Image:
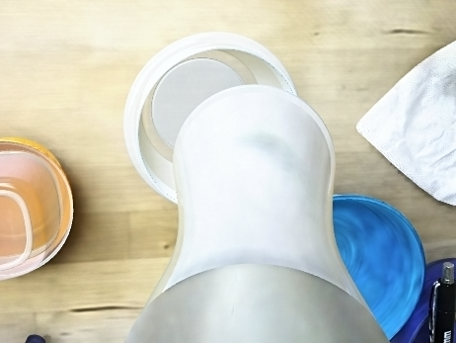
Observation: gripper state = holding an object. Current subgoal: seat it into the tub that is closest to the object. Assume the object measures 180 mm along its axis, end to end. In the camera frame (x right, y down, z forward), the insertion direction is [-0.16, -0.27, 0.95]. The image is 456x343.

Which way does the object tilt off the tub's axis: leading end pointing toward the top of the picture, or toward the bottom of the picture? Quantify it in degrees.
up, 1 deg

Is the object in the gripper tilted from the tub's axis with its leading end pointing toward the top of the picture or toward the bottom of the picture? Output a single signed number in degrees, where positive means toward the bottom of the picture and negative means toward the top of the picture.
-1

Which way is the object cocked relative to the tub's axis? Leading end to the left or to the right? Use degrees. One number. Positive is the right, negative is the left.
+14

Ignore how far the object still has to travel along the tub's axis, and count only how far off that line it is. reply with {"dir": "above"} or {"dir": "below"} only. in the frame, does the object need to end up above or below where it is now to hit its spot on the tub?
{"dir": "below"}

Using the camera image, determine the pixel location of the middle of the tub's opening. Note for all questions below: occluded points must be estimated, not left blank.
(221, 133)

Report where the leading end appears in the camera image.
(253, 163)

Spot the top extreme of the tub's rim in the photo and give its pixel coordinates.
(222, 48)

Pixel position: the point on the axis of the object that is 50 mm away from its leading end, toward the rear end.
(253, 214)

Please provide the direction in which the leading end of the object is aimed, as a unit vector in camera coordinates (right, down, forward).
[0.08, -0.29, 0.95]

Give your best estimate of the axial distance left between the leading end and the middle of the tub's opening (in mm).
66 mm

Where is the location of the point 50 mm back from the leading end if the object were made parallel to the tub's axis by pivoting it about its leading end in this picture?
(293, 211)
